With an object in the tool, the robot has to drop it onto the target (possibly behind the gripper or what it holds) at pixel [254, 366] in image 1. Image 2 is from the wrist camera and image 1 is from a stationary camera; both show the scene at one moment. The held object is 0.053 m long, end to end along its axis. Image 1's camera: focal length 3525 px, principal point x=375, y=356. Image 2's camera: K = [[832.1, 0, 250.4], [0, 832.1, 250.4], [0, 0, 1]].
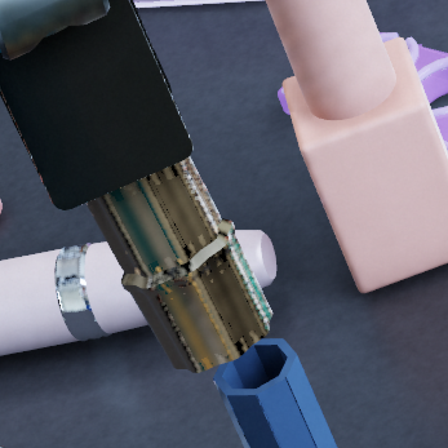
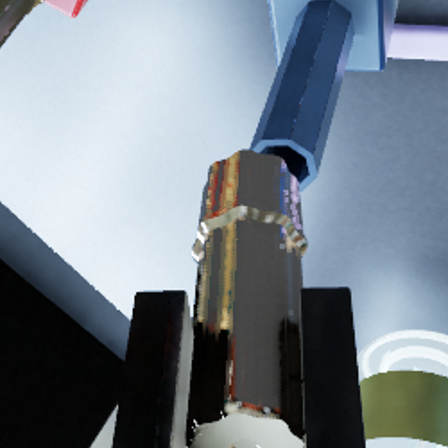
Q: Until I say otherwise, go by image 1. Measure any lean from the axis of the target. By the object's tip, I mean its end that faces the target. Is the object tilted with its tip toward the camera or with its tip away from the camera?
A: It's tilted 12° with its tip toward the camera.
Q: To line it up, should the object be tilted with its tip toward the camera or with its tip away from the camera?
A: Tilt it 12° with its tip away from the camera.
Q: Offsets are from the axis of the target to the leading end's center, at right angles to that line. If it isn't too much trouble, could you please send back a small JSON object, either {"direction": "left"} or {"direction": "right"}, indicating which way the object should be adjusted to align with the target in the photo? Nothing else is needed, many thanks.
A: {"direction": "right"}
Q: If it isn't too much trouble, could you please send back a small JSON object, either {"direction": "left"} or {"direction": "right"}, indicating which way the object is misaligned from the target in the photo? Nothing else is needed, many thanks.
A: {"direction": "left"}
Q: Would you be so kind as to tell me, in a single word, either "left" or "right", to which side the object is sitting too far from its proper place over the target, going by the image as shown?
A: left
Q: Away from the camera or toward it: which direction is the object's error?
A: Toward the camera.
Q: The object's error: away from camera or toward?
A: Toward the camera.
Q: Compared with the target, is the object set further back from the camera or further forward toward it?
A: Further forward
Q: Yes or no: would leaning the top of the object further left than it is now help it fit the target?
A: no
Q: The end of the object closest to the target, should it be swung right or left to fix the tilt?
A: It should be swung left.
